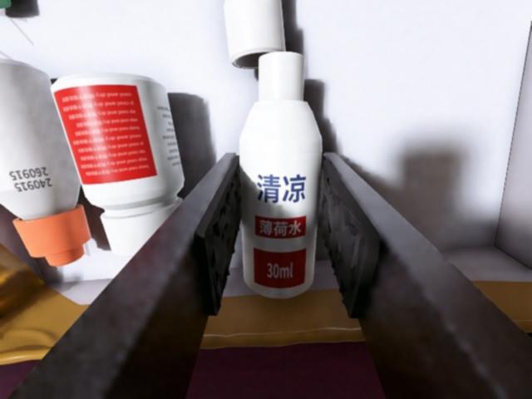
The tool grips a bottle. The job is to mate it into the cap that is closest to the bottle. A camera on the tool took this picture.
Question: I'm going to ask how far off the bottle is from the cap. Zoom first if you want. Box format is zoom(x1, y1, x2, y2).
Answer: zoom(210, 0, 420, 210)
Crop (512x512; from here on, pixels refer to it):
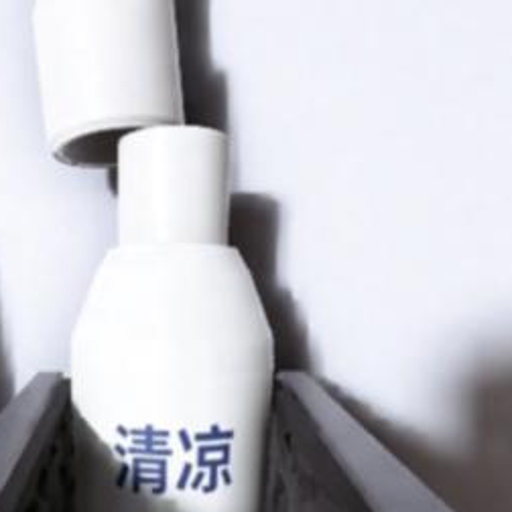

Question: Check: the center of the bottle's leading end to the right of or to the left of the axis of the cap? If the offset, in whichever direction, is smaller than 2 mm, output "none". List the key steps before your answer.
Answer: Leading end at [174, 141], cap at [116, 148]
Gap along the axis ≈ 1.3 mm
Pushed straight in, it lands at [173, 130]
Its miss has a component of 58.0 px to the right
Scale that way ≈ 7.64 px/mm
Offset = 58.0 / 7.64 = 7.6 mm
Answer: right

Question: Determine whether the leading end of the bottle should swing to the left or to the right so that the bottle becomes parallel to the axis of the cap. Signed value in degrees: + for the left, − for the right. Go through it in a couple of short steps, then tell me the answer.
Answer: Leading end at [174, 141]
50 mm back along its center line: [168, 509]
If it were straight, that would be at [202, 511]
The difference has a component of 33.4 px to the left
At about 6.59 px/mm, that's 33.4 / 6.59 = 5.1 mm
Its back end leans asin(5.1 / 50) = 6° that way, so its leading end points to the right
Answer: 6

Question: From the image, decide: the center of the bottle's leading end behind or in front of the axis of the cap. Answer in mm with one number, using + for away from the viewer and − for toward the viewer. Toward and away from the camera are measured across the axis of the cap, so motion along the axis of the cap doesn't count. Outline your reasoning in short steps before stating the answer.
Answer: Leading end at [174, 141], cap at [116, 148]
Gap along the axis ≈ 1.3 mm
Pushed straight in, it lands at [173, 130]
Its miss has a component of 11.1 px toward the viewer
Scale that way ≈ 2.43 px/mm
Offset = 11.1 / 2.43 = 4.6 mm
Answer: -4.6

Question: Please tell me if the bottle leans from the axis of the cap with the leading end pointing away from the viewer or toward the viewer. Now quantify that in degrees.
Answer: 1 degree toward

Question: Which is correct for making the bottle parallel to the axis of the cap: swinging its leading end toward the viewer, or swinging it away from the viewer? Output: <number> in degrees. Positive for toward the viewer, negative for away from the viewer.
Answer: -1

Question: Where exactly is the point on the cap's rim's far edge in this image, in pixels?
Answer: [120, 163]

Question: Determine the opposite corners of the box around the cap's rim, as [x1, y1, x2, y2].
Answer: [63, 129, 170, 165]

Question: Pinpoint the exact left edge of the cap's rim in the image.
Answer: [63, 155]

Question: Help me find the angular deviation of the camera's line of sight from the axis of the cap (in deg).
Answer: 75
